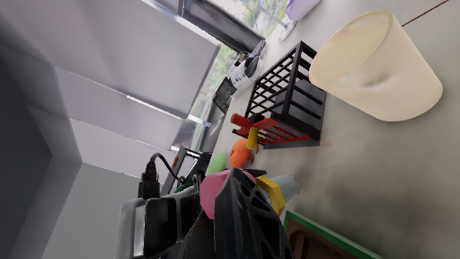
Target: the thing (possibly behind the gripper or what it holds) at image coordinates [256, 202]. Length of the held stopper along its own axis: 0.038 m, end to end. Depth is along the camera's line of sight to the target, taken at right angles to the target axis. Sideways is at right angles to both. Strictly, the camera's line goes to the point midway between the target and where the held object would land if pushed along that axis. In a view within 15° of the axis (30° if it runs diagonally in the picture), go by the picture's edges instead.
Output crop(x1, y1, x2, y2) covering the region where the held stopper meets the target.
crop(190, 140, 290, 240)
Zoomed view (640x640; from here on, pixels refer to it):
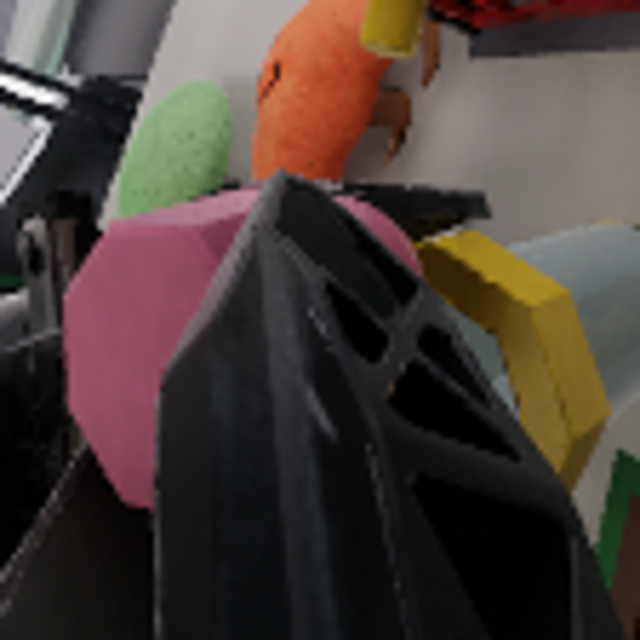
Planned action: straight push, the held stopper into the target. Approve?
No. Swing the held stopper's tail end 5° up in the image and 3° closer to the camera, pivoting on its leading end. Shift the held stopper 0.0151 m down in the image. Then slide it straight in.
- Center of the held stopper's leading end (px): [360, 279]
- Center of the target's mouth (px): [424, 396]
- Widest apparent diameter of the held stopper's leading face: 167 px
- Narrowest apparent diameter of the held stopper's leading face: 127 px
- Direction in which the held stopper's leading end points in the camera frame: [0.62, 0.06, 0.78]
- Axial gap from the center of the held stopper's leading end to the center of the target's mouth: 0.0055 m
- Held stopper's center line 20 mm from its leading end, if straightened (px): [267, 303]
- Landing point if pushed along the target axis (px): [382, 274]
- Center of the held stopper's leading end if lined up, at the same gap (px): [403, 406]
